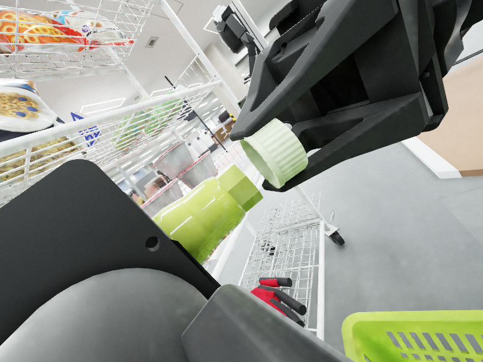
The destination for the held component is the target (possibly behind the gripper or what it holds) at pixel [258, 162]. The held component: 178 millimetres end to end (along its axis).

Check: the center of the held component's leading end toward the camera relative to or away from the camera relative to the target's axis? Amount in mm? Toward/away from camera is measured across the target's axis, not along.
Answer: Unclear from this view: somewhere between 10.0 mm away and 21.0 mm away. I'd look again from closer, or from another side.
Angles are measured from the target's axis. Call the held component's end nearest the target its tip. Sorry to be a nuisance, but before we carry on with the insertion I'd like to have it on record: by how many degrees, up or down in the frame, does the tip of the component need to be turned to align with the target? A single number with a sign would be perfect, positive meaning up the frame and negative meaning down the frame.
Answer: -4.4°
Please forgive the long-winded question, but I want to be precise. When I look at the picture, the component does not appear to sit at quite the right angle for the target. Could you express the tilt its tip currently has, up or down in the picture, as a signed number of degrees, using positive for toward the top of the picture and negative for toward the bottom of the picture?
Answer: +4.4°
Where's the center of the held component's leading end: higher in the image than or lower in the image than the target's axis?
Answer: Lower
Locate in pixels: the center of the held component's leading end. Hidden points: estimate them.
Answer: (246,179)
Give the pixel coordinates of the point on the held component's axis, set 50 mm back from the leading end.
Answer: (182,236)
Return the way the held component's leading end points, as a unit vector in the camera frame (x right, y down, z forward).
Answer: [0.74, -0.67, -0.10]
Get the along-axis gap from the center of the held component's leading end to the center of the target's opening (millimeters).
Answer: 8.2 mm
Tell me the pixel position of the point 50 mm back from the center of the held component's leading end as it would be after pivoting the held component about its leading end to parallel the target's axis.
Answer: (178,231)
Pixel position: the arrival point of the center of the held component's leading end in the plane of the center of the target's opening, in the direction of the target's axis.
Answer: (258,170)
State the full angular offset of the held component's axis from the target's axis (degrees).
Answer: 4.4°
